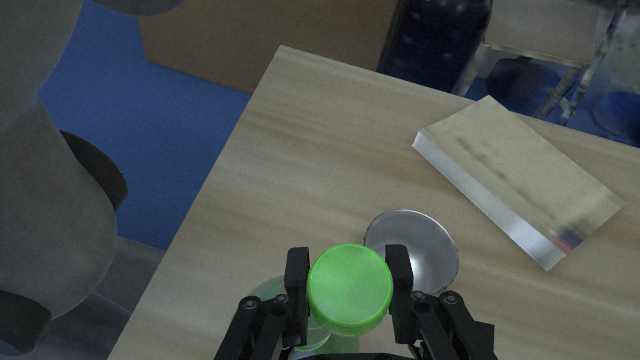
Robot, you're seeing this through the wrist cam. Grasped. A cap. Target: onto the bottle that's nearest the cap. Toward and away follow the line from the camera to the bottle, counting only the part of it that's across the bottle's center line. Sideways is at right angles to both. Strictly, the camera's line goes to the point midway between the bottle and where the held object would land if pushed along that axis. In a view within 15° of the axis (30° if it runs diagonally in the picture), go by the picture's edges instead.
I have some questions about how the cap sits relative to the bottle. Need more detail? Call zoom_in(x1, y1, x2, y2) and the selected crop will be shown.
zoom_in(200, 100, 460, 360)
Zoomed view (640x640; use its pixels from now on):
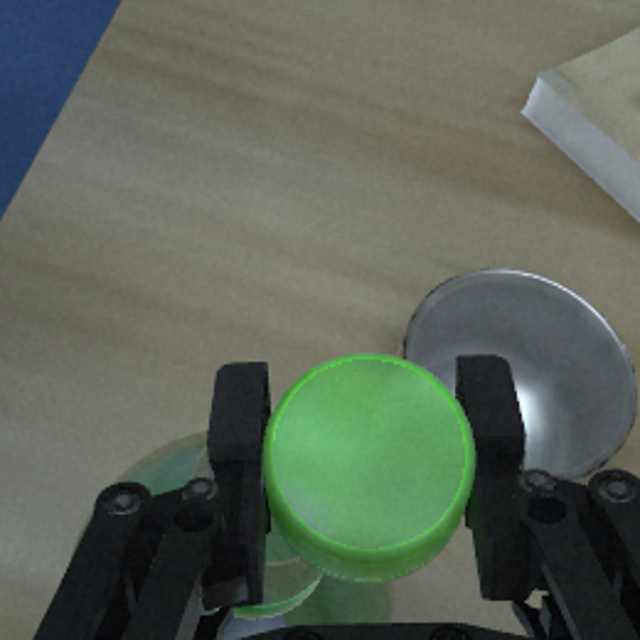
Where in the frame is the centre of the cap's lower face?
[366, 480]
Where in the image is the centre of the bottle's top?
[269, 491]
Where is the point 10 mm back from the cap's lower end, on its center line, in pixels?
[365, 463]
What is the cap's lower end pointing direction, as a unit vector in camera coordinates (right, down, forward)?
[0.06, 0.47, 0.88]
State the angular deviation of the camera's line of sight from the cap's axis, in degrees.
14
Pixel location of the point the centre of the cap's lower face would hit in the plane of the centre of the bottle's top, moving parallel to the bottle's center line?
[358, 497]
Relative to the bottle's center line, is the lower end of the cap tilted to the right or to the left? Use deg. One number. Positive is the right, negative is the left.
7
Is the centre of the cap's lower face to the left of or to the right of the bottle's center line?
Right
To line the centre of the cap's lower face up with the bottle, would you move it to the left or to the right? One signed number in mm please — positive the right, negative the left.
-13
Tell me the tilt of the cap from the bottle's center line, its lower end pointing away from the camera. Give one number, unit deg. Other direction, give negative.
12
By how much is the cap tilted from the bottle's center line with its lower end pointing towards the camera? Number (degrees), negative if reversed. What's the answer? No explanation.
-12
